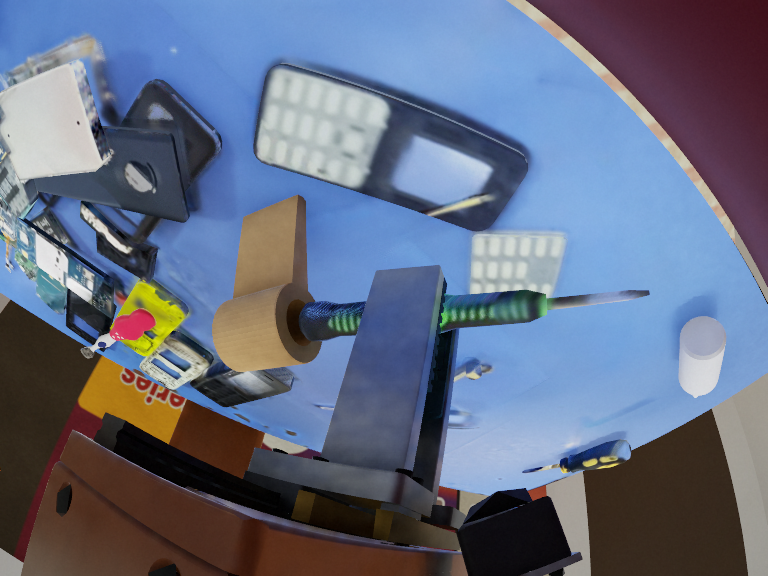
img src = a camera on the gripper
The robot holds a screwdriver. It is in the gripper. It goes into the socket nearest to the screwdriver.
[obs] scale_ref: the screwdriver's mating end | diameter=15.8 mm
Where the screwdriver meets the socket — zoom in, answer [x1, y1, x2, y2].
[270, 280, 370, 380]
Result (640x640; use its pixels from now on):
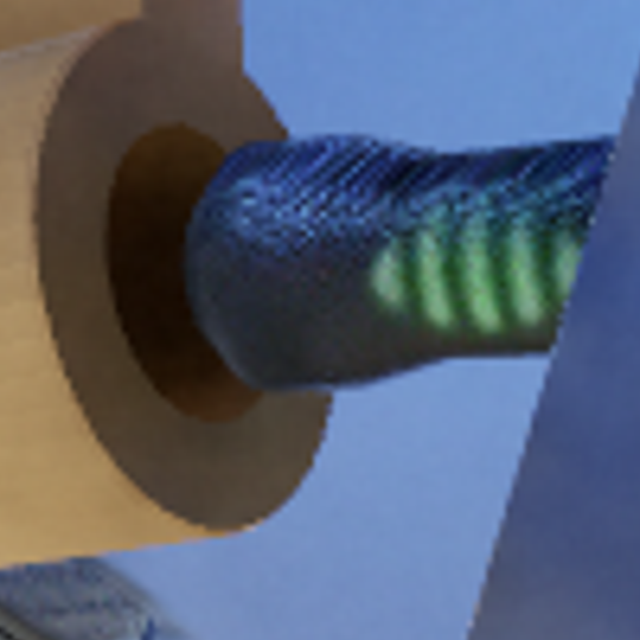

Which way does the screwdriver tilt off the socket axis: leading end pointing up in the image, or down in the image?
Up

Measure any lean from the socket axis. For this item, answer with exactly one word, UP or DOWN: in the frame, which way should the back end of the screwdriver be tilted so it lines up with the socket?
UP
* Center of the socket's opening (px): (198, 272)
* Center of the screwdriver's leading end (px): (231, 269)
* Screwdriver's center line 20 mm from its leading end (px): (511, 251)
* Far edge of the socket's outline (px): (277, 256)
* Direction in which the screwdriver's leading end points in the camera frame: [-0.93, 0.09, 0.36]
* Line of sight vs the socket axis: 56°
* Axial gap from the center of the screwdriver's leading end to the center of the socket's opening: 2.2 mm
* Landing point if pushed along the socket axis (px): (203, 274)
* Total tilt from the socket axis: 7°
